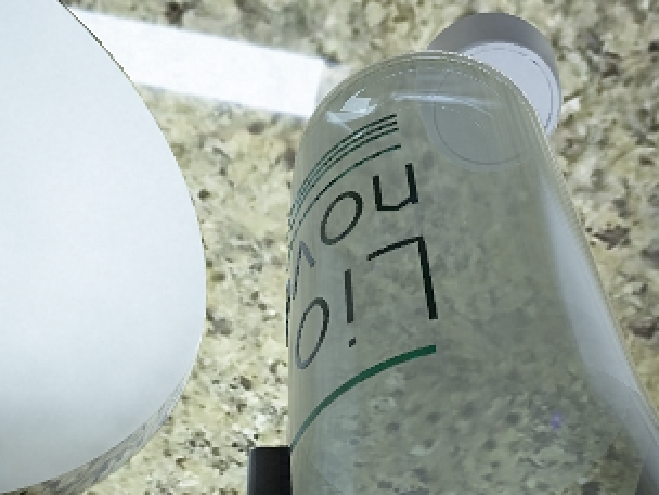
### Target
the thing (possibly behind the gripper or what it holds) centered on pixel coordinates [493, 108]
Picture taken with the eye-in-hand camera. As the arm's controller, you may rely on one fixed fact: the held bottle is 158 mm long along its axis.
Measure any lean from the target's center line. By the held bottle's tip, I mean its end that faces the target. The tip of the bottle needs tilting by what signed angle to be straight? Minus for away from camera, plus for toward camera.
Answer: -11°
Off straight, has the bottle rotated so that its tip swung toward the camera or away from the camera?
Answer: Toward the camera
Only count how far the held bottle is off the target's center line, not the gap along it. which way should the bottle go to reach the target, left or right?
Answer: right
